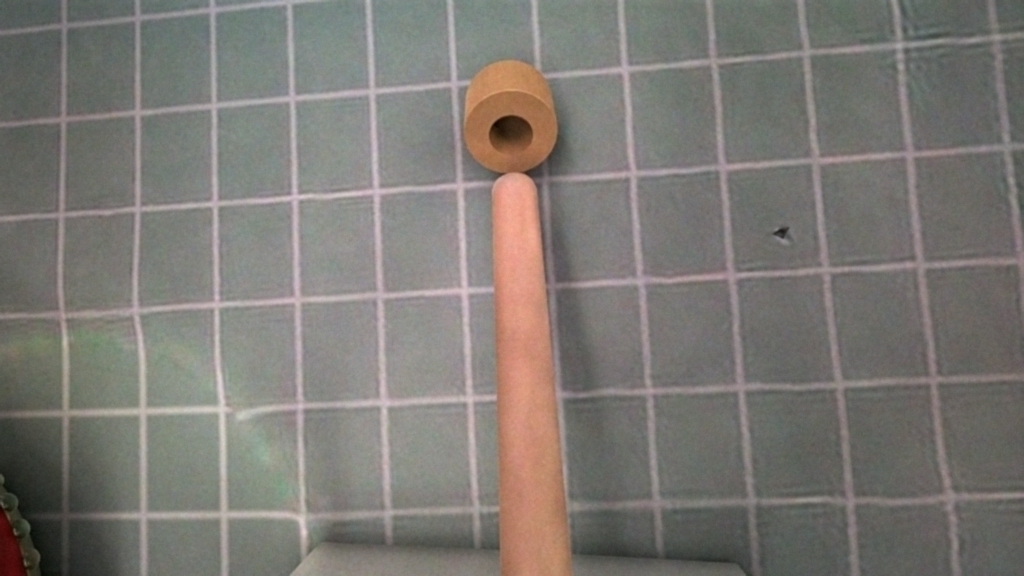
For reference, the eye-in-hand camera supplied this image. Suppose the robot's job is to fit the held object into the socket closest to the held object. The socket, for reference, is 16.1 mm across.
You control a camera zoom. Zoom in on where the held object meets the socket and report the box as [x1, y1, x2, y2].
[370, 40, 640, 310]
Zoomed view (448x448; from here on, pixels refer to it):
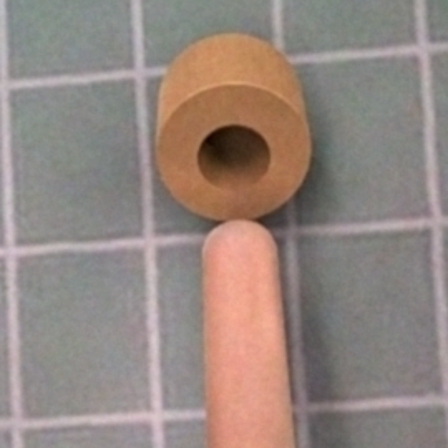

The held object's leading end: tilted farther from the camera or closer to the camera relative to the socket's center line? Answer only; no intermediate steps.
Closer

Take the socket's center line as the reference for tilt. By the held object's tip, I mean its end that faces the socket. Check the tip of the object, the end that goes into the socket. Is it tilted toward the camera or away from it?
Toward the camera

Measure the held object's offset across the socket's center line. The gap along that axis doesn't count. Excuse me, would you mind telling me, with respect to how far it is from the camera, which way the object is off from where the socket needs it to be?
Too far from the camera

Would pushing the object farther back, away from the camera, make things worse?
Yes

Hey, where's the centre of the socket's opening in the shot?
(233,159)

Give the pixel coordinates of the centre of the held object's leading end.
(238,238)

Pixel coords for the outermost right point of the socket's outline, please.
(270,156)

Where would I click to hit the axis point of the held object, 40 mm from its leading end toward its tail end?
(248,402)

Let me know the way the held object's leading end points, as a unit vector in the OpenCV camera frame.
[-0.04, -0.86, 0.50]

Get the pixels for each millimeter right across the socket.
4.5

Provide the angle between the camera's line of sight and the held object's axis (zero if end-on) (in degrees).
46 degrees

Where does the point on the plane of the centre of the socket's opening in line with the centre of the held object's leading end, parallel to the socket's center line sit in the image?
(235,181)

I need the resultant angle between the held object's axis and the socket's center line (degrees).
6 degrees

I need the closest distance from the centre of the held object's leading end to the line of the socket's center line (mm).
5.8 mm
